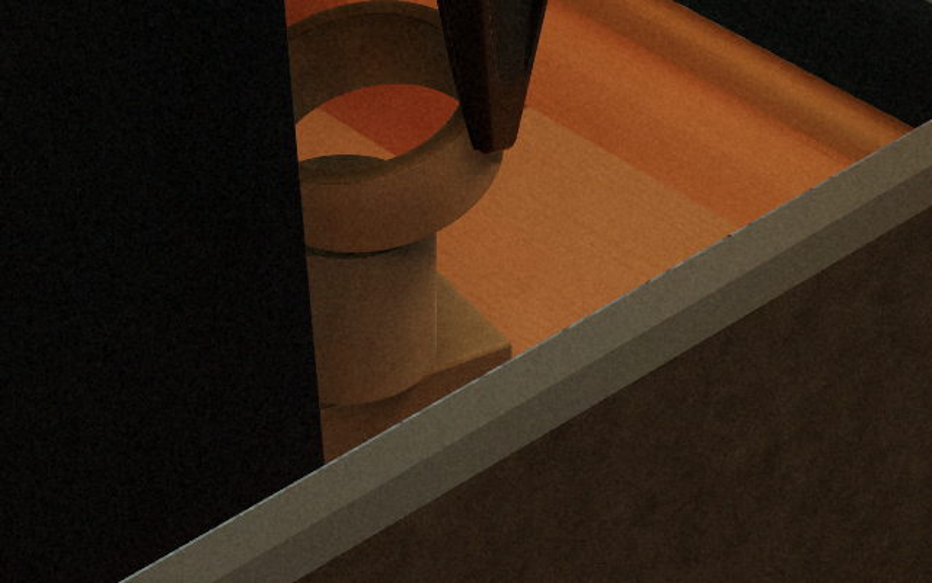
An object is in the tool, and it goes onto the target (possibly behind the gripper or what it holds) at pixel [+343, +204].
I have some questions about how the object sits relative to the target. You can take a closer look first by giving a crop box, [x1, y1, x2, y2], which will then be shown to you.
[110, 0, 570, 460]
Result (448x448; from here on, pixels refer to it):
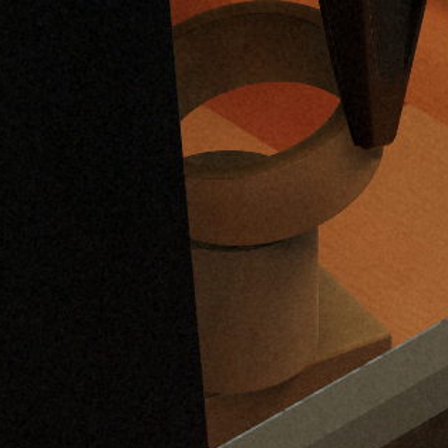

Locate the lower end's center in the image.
[260, 154]

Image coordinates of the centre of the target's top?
[226, 198]

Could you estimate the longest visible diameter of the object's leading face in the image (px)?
253 px

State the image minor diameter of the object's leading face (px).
173 px

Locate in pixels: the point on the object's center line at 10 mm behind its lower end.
[247, 110]

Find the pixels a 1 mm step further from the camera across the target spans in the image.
3.5

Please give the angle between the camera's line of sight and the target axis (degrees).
56 deg

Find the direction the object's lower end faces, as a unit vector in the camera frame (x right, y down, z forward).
[0.17, 0.67, 0.72]

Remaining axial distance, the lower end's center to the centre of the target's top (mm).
5.4 mm

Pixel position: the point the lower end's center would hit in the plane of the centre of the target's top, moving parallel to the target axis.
[260, 183]

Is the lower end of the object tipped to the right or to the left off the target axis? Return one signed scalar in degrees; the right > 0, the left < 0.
11

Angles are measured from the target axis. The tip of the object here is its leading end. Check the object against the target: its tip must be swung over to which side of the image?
Left

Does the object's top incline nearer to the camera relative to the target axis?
Yes

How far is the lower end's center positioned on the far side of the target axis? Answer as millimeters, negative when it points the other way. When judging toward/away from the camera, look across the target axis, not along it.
4.2

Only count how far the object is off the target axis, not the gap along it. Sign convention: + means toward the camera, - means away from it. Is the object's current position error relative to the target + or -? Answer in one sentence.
The error is -.
